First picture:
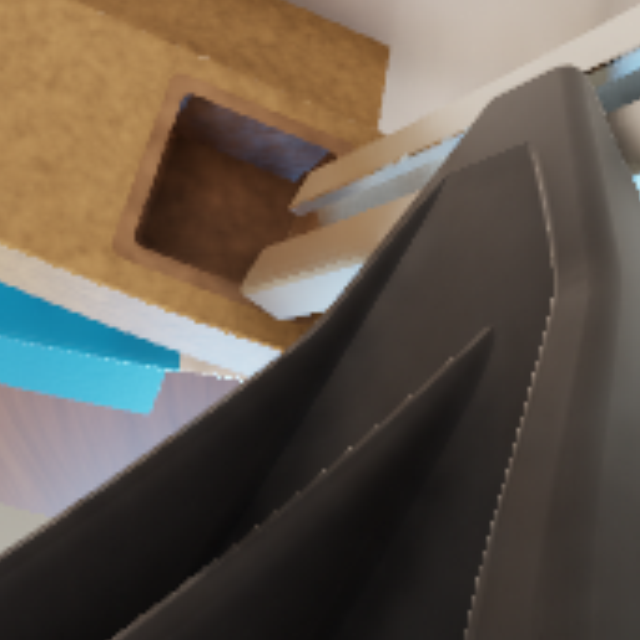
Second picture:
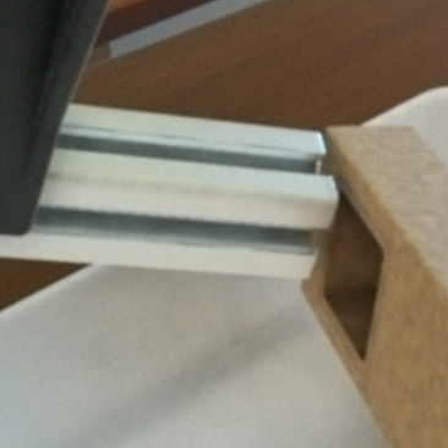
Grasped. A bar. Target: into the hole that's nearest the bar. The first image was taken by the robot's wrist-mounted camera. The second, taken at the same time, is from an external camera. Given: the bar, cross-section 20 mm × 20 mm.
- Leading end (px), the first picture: (337, 271)
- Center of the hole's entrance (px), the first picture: (240, 197)
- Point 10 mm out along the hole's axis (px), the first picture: (265, 173)
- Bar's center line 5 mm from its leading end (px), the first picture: (354, 266)
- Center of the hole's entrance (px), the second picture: (351, 274)
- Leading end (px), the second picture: (312, 205)
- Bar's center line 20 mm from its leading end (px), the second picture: (208, 195)
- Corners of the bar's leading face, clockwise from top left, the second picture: (318, 129), (339, 201), (307, 281), (289, 208)
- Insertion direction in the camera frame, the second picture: [0.92, -0.01, 0.39]
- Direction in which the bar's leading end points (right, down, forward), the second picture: [0.92, 0.12, 0.36]
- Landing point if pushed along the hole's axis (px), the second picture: (331, 204)
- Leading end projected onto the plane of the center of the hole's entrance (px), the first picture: (326, 277)

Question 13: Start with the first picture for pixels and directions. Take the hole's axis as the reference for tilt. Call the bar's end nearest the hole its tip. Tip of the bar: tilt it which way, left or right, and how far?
3° to the right

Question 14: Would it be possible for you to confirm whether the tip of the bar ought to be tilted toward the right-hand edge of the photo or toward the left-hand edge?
It ought to be tilted toward the right-hand edge.

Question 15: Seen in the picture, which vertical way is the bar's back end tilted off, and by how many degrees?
Down, 7°

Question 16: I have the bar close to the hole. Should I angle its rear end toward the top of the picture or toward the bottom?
Top

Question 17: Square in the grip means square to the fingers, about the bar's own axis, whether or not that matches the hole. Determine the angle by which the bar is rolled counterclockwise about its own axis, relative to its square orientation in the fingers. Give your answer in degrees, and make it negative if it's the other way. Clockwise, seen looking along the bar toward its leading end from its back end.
-1

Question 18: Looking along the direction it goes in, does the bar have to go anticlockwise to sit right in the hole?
Yes

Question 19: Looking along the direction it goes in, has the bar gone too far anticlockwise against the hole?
No

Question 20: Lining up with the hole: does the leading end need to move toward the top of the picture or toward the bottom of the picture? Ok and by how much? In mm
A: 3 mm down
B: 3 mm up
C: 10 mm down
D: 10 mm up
D

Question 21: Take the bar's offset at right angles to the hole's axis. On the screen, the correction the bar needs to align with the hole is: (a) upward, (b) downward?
(a) upward

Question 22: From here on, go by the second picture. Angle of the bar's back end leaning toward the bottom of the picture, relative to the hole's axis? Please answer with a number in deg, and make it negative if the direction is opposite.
-7

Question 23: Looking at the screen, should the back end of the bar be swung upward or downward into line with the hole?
downward

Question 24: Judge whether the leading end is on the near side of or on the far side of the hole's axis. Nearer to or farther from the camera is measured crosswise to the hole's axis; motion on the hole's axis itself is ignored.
Far side

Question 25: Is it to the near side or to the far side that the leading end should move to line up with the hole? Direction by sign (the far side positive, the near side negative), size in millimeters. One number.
-9
